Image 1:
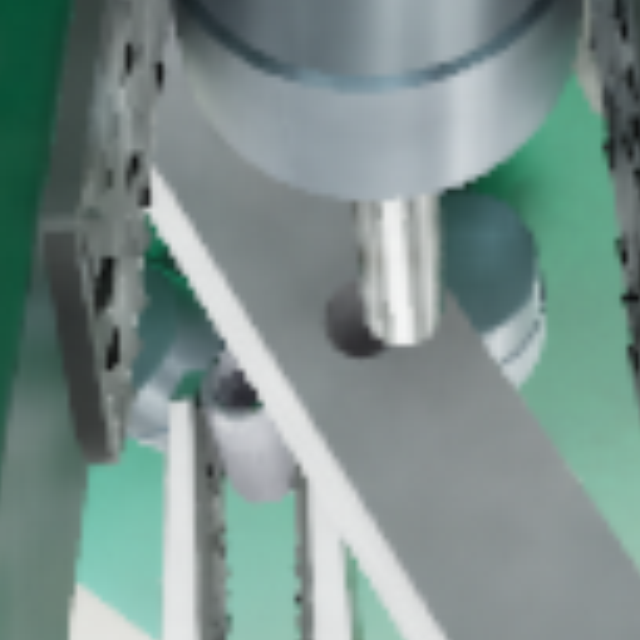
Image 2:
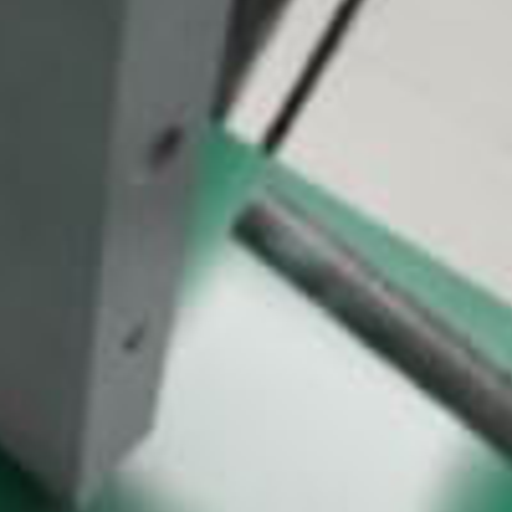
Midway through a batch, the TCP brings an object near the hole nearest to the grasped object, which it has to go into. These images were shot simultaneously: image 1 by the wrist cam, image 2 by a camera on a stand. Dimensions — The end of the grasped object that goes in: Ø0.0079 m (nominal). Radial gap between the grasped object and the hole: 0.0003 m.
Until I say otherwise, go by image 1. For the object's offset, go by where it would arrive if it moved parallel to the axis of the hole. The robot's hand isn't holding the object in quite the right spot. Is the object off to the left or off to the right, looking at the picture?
It's off to the right.
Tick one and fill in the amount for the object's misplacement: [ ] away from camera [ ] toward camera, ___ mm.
Toward camera, 5.6 mm
